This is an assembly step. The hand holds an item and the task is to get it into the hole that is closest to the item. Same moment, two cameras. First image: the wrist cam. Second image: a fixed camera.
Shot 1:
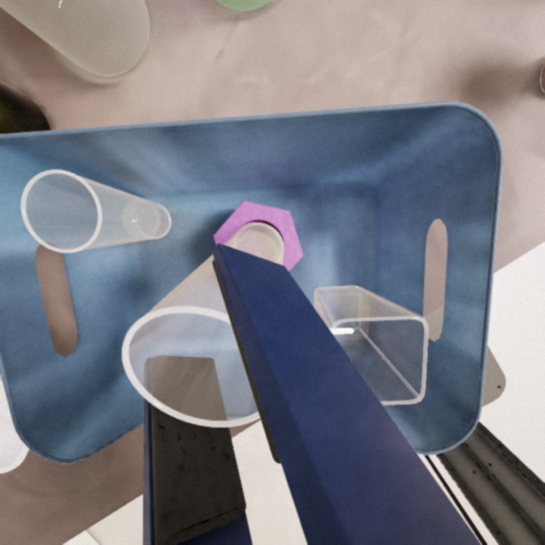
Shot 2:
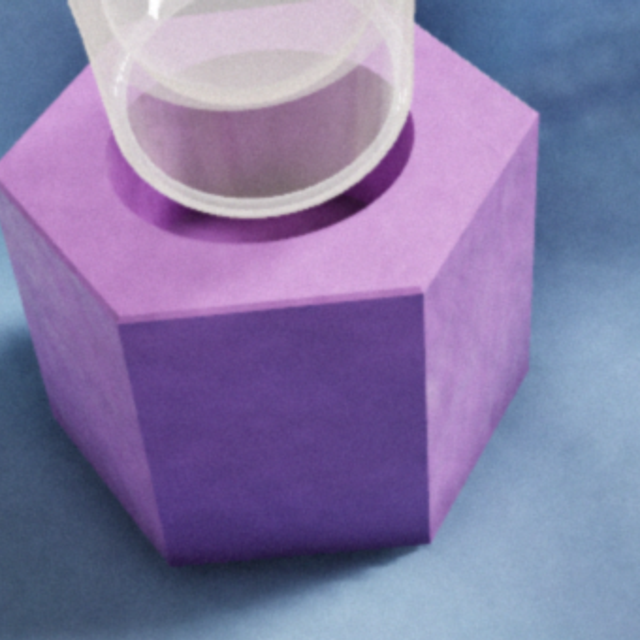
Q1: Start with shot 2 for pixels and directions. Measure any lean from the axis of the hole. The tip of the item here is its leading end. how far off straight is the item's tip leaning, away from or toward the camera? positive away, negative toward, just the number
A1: +17°
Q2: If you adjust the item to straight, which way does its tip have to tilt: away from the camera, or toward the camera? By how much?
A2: Toward the camera, 17 degrees
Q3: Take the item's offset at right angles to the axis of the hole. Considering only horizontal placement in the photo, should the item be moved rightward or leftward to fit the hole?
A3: It should be moved leftward.
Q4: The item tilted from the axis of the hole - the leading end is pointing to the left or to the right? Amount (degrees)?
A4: Right, 1°
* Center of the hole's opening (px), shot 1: (258, 246)
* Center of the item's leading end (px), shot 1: (258, 247)
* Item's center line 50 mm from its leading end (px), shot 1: (242, 283)
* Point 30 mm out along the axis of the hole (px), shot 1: (253, 248)
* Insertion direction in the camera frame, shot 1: [0.03, -0.16, 0.99]
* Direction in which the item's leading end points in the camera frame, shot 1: [0.11, -0.43, 0.89]
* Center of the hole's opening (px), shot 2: (257, 140)
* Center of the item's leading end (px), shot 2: (259, 92)
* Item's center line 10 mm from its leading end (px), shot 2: (250, 34)
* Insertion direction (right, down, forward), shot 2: [0.13, 0.66, 0.74]
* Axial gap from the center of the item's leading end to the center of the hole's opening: 6.8 mm
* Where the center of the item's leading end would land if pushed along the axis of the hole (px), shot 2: (265, 141)
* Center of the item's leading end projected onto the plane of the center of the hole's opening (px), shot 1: (259, 246)
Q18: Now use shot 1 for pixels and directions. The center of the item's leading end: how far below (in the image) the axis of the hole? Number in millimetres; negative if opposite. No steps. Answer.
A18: 0.4
